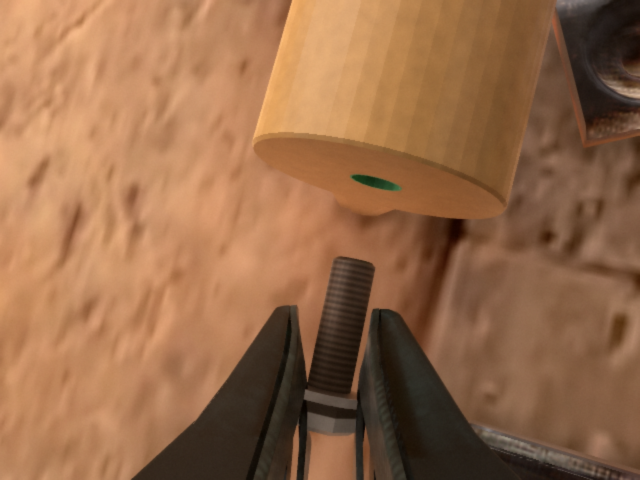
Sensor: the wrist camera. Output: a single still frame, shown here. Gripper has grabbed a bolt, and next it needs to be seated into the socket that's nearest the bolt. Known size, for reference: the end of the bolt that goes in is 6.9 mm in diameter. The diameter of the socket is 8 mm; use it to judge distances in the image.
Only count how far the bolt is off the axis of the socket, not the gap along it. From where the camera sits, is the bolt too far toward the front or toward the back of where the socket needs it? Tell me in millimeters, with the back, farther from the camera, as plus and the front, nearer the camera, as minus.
-2 mm
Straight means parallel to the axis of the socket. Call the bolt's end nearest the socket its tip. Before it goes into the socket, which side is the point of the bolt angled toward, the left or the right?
It's angled toward the left.
